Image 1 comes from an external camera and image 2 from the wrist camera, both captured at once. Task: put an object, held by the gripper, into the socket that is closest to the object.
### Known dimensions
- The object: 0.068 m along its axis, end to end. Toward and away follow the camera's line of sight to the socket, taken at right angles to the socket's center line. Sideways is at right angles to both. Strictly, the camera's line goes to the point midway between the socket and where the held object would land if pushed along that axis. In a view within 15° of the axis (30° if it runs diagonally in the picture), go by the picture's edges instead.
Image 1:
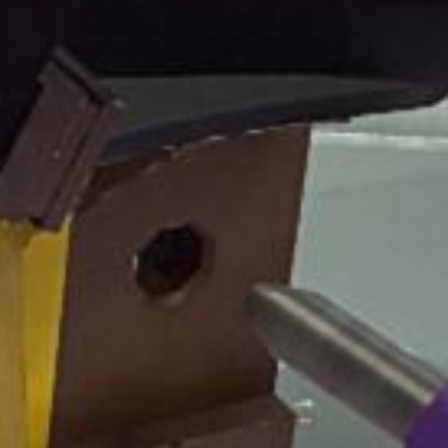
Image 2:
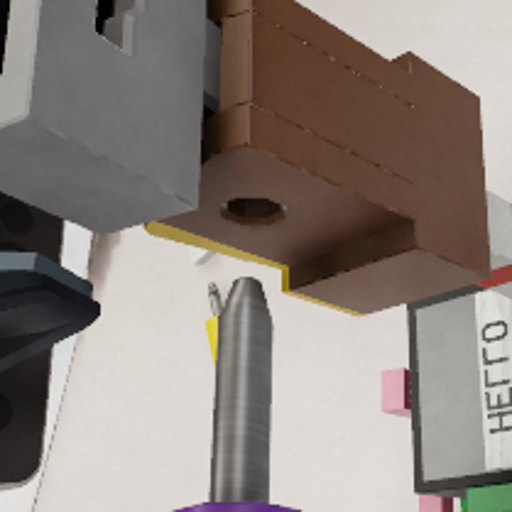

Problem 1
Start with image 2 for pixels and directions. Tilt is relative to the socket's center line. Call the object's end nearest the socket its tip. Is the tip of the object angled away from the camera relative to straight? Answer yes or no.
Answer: yes
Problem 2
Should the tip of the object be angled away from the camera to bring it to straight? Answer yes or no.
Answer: no
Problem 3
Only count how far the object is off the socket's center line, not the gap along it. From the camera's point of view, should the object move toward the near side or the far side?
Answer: Toward the far side.
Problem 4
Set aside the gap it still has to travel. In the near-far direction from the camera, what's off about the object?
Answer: It's too near the camera.
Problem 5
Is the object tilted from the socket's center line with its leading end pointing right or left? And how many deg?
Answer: 1° right
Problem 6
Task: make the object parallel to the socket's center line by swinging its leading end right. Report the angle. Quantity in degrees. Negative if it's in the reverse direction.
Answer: -1
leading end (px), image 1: (257, 298)
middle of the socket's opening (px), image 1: (173, 264)
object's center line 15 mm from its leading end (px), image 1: (360, 368)
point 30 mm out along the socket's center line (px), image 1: (351, 431)
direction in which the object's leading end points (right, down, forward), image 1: [-0.55, -0.43, 0.72]
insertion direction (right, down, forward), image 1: [-0.49, -0.51, 0.71]
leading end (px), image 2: (247, 281)
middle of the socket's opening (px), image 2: (253, 211)
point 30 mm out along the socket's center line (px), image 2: (249, 429)
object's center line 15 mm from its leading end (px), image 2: (243, 391)
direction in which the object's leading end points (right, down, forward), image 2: [-0.02, -0.92, 0.40]
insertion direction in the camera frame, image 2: [-0.02, -0.95, 0.30]
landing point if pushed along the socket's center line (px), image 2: (248, 202)
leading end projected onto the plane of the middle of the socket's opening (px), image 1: (193, 239)
